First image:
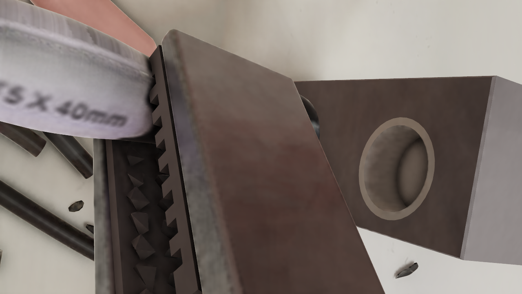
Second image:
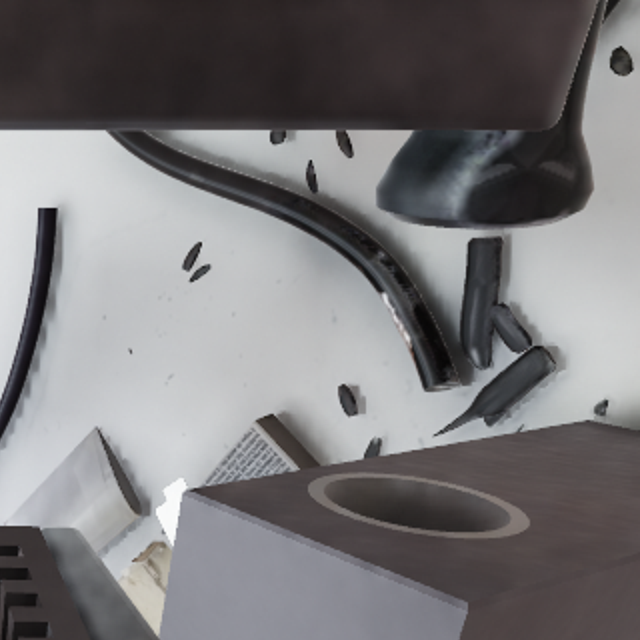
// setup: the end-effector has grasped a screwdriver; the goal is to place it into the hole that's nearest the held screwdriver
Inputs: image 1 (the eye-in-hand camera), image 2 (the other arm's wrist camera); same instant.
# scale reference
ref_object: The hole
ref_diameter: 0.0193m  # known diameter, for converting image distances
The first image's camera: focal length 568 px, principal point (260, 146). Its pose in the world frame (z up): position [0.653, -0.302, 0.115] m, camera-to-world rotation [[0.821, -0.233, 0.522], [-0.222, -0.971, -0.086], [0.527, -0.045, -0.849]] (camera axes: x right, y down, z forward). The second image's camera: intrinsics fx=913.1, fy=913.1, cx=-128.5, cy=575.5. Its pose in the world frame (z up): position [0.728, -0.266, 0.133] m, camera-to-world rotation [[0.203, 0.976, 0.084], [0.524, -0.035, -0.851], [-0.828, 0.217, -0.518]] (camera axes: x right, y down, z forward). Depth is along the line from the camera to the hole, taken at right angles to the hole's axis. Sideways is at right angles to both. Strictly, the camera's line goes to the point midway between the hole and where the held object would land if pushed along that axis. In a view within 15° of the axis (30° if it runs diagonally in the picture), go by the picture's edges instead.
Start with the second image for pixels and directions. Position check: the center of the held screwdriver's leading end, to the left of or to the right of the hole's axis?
Left
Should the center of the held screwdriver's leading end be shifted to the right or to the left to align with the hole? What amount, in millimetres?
1.6 mm right
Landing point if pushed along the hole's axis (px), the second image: (395, 509)
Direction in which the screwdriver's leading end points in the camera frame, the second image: [0.08, 0.86, 0.50]
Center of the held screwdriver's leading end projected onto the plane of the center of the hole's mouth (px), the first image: (408, 167)
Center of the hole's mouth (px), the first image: (393, 168)
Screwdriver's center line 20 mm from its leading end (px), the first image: (201, 118)
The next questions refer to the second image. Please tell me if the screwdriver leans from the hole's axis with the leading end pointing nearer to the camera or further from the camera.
Further
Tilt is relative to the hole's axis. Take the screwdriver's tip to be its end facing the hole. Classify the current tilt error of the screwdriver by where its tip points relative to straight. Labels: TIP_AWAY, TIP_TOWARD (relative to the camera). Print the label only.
TIP_AWAY
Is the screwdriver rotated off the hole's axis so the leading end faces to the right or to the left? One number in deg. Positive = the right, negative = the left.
1
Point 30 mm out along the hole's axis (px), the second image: (487, 229)
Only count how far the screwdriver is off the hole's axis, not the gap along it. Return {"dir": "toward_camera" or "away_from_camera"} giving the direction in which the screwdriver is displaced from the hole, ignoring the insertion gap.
{"dir": "toward_camera"}
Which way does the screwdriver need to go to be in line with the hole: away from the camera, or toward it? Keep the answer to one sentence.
It needs to go away from the camera.
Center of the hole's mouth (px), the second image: (413, 502)
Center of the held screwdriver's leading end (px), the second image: (472, 217)
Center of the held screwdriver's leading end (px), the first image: (289, 143)
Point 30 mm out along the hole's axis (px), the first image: (281, 146)
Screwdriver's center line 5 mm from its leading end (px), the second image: (485, 163)
